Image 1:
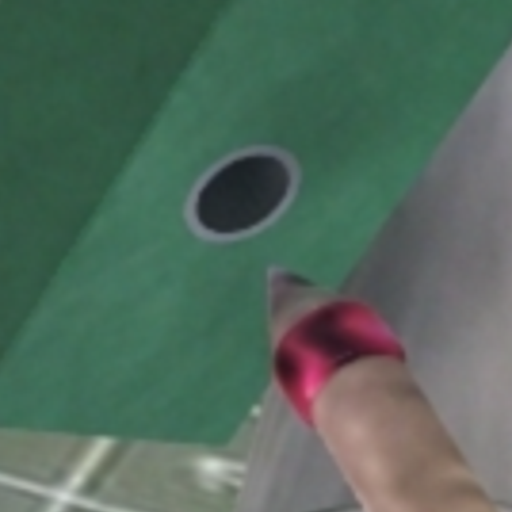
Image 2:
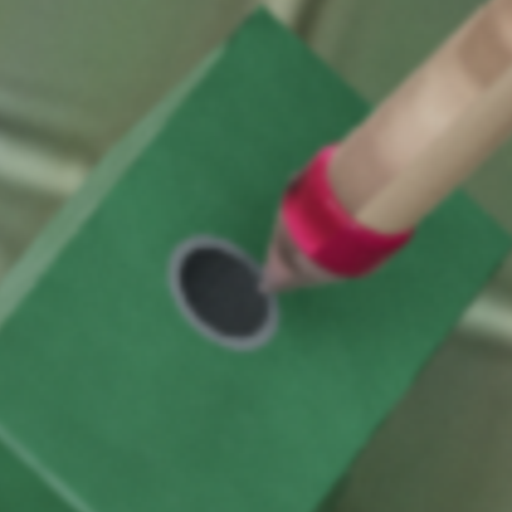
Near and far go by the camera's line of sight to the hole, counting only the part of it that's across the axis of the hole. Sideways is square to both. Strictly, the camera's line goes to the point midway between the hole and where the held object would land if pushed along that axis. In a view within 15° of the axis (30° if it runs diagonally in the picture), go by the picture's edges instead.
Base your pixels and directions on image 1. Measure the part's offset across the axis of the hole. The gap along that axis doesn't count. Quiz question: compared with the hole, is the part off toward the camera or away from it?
Away from it
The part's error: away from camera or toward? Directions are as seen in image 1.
Away from the camera.
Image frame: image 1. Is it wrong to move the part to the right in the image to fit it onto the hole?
No
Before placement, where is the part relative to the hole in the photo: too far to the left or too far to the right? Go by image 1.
It's too far to the left.
